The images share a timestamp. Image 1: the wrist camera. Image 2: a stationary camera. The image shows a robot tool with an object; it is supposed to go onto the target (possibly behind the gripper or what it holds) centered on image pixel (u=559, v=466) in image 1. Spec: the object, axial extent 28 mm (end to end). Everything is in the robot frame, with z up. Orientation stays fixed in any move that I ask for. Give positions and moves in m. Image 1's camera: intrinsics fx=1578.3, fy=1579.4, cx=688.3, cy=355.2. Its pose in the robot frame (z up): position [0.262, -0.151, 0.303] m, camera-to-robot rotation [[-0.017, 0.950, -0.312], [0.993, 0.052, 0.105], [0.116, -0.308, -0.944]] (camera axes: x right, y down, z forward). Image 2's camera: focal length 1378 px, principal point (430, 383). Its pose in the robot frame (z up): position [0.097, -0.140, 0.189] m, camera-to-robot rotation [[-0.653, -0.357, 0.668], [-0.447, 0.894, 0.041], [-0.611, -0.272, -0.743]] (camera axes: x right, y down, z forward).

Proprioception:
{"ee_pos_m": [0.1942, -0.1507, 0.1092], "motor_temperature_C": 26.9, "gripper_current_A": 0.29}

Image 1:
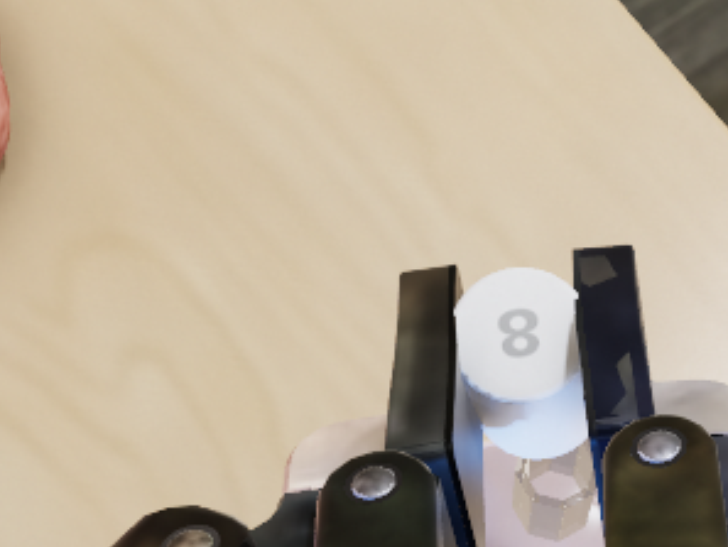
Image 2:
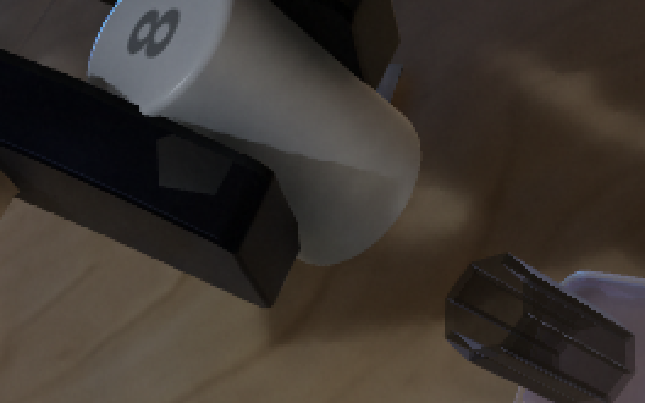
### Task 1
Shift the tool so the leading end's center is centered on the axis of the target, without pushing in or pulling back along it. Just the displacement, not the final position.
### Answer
[0.0023, 0.0039, 0.0000]
